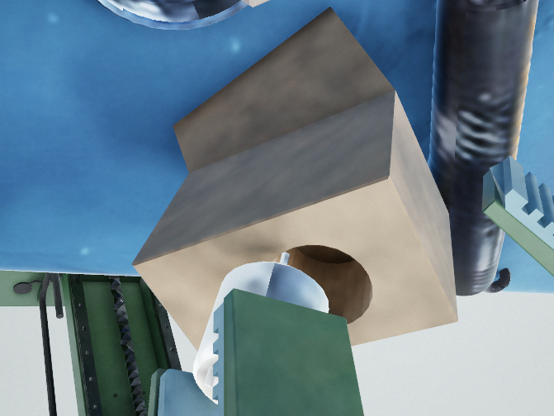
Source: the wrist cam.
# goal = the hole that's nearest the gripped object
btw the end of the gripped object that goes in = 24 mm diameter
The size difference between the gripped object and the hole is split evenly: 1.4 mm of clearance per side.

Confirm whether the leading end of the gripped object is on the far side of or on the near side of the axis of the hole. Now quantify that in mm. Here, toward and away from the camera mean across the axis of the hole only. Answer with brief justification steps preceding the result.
Leading end at (285, 254), hole at (318, 288)
Gap along the axis ≈ 2.1 mm
Pushed straight in, it lands at (287, 249)
Its miss has a component of 30.4 px to the near side
Scale that way ≈ 3.19 px/mm
Offset = 30.4 / 3.19 = 9.5 mm
So: Near side, 9.5 mm

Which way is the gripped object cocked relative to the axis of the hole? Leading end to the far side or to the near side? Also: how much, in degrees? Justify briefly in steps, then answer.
Leading end at (285, 254)
10 mm back along its center line: (277, 286)
If it were straight, that would be at (277, 282)
The difference has a component of 4.8 px to the far side
At about 3.39 px/mm, that's 4.8 / 3.39 = 1.4 mm
Its rear end leans asin(1.4 / 10) = 8° that way, so its leading end points to the near side
So: Near side, 8°
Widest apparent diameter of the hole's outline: 109 px
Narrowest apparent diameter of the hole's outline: 82 px
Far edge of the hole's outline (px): (307, 326)
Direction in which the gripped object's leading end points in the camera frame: [0.18, -0.66, 0.73]
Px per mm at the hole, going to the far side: 3.1
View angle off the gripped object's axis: 47°
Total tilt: 8°
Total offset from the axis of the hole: 13.4 mm
